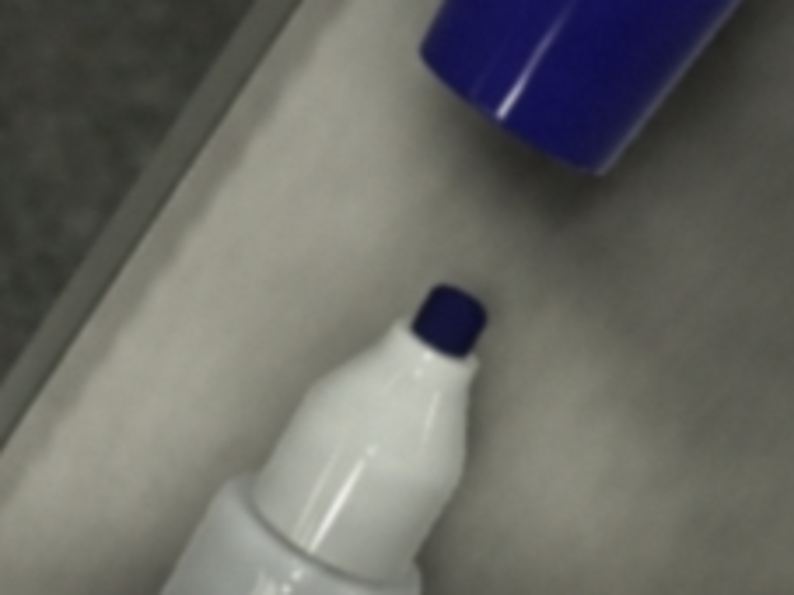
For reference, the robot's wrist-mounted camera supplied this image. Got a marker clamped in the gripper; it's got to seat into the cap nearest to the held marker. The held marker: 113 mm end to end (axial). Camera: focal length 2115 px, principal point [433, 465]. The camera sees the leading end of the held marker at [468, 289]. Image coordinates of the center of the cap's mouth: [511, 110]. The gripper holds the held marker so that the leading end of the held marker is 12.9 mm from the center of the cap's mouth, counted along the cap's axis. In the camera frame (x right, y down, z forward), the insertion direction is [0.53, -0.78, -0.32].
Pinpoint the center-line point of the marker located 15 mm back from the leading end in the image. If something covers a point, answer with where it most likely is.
[369, 460]

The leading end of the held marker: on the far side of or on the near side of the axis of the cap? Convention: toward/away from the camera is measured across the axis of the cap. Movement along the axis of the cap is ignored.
far side

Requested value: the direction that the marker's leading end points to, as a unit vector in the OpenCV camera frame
[0.49, -0.82, -0.30]

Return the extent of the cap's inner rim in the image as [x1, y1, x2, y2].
[429, 54, 592, 166]

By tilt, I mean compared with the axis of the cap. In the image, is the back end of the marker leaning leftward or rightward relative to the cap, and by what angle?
Rightward, 3°

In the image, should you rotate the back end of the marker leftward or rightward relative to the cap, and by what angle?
Leftward, 3°
